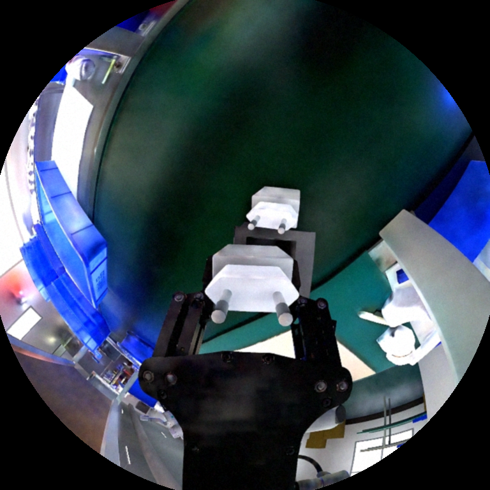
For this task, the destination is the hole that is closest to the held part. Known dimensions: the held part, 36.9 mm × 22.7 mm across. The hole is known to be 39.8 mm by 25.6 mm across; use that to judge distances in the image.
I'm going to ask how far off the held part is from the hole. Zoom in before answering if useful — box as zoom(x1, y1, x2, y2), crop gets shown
zoom(170, 220, 310, 360)
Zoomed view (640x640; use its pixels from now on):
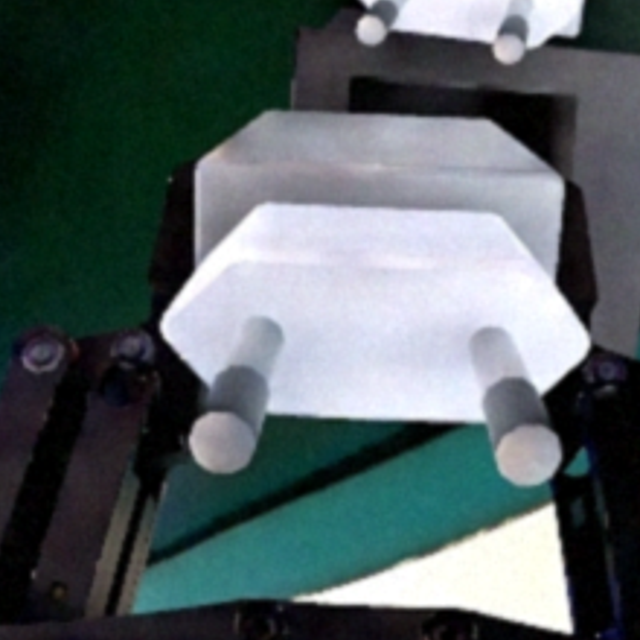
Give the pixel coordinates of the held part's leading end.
(375, 185)
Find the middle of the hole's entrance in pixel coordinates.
(460, 158)
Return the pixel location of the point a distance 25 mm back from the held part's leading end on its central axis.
(375, 222)
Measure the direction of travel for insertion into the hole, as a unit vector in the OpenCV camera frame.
[0.01, -0.02, 1.00]
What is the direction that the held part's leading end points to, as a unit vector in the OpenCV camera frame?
[0.04, -0.10, 0.99]
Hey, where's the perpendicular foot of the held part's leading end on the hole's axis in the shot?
(466, 161)
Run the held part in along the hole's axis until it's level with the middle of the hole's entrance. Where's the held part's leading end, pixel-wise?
(374, 180)
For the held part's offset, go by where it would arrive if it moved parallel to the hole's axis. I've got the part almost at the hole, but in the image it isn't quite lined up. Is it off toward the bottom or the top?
bottom
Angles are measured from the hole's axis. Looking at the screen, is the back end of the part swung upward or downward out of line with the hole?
downward
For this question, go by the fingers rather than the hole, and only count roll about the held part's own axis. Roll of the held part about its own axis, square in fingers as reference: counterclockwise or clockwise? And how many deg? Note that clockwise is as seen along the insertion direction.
0°
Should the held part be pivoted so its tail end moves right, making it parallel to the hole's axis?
Yes
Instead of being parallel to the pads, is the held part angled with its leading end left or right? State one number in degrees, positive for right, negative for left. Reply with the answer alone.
0
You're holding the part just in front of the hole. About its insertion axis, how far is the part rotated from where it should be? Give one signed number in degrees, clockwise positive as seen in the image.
-2°
